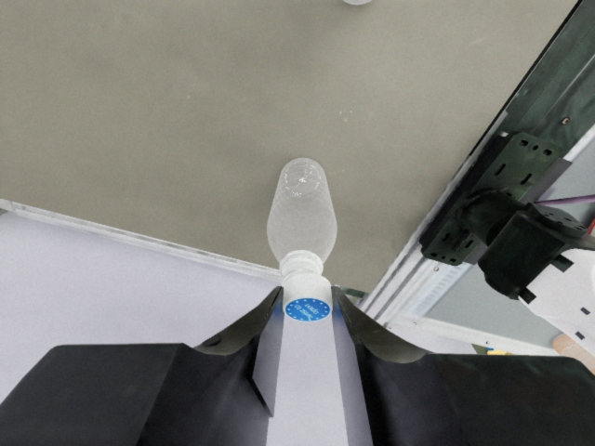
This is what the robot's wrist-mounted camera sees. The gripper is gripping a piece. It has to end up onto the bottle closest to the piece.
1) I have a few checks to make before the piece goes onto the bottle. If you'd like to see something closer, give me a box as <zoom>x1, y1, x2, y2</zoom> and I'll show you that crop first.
<zoom>260, 240, 360, 340</zoom>
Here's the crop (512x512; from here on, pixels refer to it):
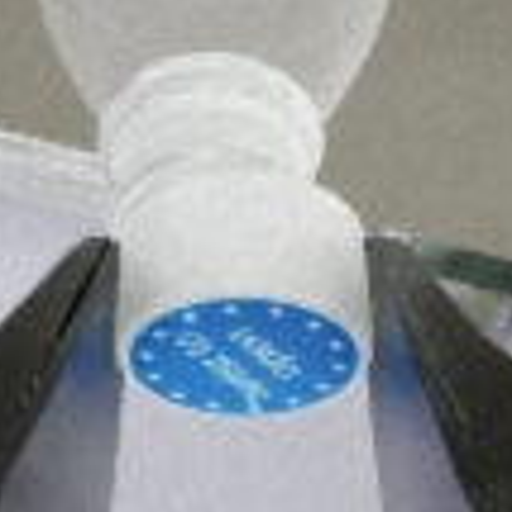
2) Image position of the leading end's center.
[242, 245]
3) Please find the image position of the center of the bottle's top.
[208, 247]
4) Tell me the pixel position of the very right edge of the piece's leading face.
[365, 246]
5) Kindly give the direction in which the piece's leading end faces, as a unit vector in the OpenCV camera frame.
[0.02, -0.65, 0.76]
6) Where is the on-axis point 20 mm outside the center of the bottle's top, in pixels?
[205, 377]
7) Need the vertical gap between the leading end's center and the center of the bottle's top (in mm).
4.7
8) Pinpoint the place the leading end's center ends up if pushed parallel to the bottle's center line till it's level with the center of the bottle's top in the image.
[241, 217]
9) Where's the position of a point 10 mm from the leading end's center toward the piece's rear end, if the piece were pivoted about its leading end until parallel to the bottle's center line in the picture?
[242, 309]
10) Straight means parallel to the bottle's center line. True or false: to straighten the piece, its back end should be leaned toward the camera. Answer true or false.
true
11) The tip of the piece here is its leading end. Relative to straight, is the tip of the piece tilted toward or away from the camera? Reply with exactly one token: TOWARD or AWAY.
TOWARD
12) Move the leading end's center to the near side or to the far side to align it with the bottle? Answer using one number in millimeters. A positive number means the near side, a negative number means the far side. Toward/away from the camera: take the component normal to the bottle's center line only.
-5.5
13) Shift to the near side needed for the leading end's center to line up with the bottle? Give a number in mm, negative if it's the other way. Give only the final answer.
-5.5
